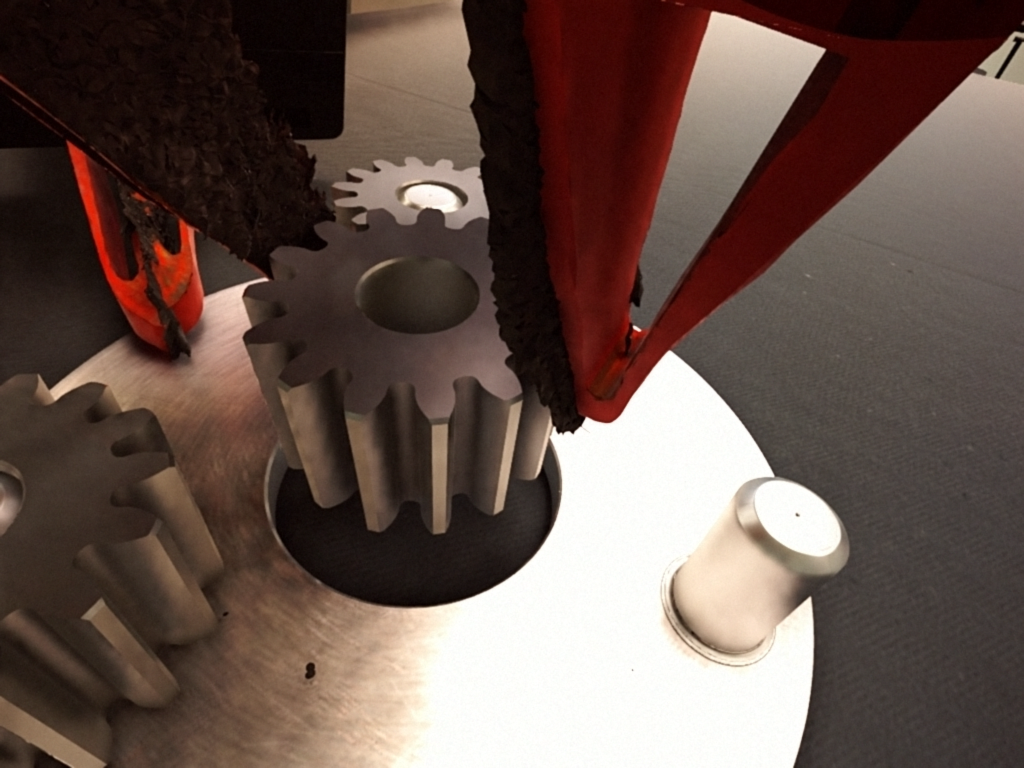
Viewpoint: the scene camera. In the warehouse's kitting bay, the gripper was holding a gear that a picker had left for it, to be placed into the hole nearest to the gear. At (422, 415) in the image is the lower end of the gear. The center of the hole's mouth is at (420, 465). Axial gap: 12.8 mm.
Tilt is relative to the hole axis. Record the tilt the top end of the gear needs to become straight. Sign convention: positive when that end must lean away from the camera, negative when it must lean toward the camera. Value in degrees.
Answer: 4°
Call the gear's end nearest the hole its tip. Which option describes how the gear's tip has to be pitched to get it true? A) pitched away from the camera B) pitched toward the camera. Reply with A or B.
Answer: B
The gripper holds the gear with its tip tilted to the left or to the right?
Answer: The tip is tilted to the right.
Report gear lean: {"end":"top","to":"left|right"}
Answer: {"end":"top","to":"left"}
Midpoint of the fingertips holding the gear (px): (424, 350)
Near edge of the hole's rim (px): (416, 605)
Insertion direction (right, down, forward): [-0.13, 0.72, 0.68]
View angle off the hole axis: 38 degrees
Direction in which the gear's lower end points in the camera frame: [-0.10, 0.67, 0.74]
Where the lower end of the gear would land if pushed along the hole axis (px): (420, 464)
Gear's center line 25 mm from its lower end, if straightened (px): (426, 285)
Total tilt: 5 degrees
